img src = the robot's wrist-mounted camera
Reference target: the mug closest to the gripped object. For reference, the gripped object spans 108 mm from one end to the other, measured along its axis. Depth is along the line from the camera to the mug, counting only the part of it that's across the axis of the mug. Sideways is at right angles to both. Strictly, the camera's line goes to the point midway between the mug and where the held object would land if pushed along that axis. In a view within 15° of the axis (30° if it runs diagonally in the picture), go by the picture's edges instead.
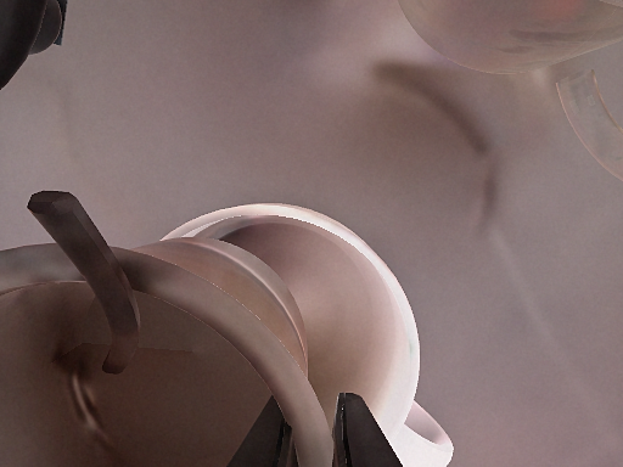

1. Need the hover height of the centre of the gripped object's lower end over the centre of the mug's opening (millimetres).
5 mm

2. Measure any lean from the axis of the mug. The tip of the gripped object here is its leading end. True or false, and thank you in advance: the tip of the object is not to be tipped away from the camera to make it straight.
True

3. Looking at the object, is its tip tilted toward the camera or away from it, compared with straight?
away

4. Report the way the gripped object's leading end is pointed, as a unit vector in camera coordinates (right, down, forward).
[0.01, -0.08, 1.00]

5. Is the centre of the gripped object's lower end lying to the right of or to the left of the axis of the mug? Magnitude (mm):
left, 21 mm

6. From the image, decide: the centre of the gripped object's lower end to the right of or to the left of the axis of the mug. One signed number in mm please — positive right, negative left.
-21

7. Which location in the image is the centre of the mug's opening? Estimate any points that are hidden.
[262, 362]

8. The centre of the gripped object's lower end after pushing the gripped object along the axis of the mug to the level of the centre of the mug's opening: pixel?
[197, 343]

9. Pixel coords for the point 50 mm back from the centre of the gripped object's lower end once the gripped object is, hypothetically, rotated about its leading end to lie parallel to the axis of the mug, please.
[138, 433]

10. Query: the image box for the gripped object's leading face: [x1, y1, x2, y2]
[81, 237, 306, 457]

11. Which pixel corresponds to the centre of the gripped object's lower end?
[193, 349]

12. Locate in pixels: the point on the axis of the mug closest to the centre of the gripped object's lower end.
[260, 369]
